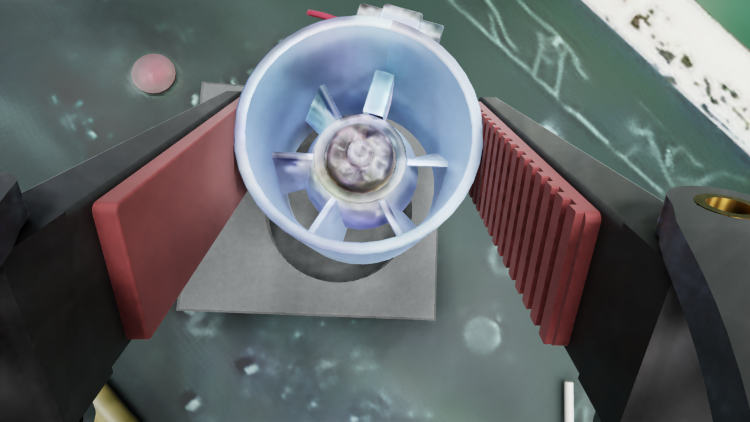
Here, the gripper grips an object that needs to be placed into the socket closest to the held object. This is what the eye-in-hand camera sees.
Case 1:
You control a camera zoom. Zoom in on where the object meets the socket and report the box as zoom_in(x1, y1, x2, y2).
zoom_in(170, 90, 490, 410)
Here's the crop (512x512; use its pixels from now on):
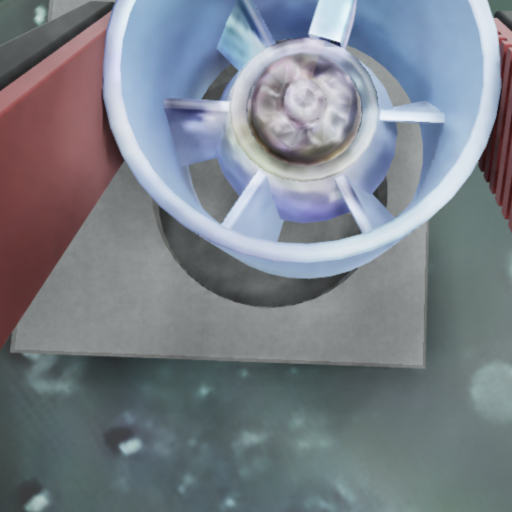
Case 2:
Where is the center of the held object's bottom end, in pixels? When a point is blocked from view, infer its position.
[305, 149]
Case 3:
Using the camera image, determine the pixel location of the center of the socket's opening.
[271, 188]
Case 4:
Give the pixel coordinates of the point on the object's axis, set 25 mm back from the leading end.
[304, 118]
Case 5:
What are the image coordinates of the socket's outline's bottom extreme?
[270, 307]
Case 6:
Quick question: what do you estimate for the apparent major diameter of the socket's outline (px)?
236
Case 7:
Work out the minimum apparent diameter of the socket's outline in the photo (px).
231
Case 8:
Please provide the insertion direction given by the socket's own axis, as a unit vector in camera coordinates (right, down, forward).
[-0.11, 0.15, 0.98]
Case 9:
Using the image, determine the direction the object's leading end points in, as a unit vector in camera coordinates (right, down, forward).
[-0.02, 0.17, 0.99]
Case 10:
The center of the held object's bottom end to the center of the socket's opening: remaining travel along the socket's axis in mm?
Hard to tell from nearly end-on: about 18 to 38 mm. A side view would help.
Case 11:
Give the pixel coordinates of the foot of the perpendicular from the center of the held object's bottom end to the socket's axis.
[276, 166]
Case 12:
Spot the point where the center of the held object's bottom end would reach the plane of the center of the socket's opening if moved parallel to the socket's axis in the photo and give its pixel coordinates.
[296, 173]
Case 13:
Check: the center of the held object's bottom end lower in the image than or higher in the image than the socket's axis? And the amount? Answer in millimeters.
3.9 mm higher
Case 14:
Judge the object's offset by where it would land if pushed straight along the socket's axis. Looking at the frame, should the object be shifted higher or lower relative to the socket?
Lower
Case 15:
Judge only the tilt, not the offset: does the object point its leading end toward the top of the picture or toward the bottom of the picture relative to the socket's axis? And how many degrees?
1 deg down
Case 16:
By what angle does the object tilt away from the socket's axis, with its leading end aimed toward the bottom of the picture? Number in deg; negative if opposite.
1
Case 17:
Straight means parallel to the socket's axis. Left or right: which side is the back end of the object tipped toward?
Left
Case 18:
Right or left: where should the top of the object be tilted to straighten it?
right
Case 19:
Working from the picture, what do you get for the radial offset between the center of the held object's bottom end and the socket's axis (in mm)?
7.5
